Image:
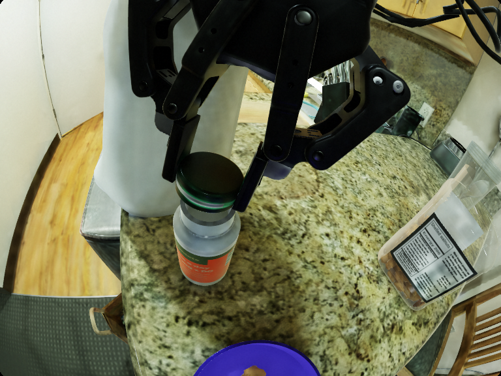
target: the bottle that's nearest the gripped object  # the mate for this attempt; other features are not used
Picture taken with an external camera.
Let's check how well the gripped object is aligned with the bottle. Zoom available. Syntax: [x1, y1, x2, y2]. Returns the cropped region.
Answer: [120, 120, 250, 250]
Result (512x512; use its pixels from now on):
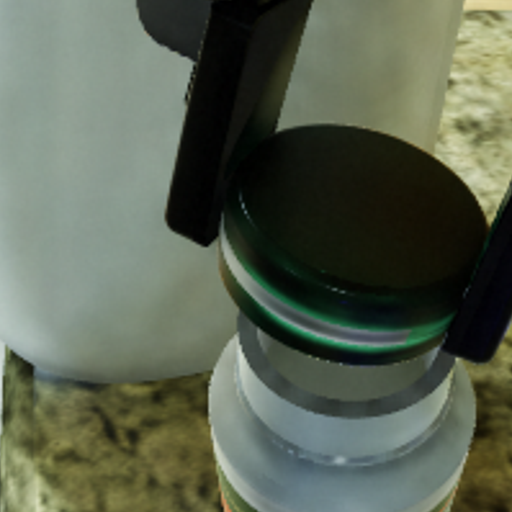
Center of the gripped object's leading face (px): (343, 267)
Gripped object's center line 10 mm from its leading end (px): (358, 219)
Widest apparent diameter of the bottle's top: 224 px
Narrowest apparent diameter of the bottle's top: 174 px
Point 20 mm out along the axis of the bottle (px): (358, 238)
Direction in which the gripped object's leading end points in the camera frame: [-0.36, 0.71, 0.61]
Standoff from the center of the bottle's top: 13.6 mm
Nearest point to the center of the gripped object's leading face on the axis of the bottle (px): (355, 268)
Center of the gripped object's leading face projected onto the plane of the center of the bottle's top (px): (338, 322)
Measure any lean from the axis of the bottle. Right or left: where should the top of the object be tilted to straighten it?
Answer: left
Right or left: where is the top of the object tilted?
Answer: right
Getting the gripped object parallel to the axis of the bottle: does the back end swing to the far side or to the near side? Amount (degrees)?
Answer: 4° to the near side
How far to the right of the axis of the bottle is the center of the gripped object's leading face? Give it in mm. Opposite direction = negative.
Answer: -1.8
